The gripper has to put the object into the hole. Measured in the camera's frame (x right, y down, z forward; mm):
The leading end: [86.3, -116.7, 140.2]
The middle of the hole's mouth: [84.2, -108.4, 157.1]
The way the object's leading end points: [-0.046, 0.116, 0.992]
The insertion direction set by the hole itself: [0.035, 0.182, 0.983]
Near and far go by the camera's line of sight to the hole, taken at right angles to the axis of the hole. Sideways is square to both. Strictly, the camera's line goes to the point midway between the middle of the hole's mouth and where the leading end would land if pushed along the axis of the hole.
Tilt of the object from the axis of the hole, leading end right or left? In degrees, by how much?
left, 5.9 degrees

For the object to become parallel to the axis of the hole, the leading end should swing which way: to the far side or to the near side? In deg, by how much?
near side, 1.0 degrees

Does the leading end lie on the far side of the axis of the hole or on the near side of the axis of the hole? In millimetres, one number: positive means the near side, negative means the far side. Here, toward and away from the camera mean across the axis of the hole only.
-5.7
